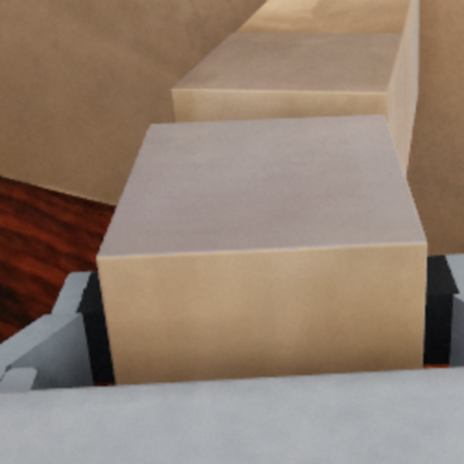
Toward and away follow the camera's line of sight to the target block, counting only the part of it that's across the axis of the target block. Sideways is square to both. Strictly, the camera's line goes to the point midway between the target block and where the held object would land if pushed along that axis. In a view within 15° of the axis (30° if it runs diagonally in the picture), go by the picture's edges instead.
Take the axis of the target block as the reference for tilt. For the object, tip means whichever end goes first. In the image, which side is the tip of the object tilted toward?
Left
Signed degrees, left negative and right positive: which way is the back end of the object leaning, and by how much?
+11.8°
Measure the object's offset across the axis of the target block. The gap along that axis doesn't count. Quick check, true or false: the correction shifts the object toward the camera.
True
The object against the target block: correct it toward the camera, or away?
toward the camera
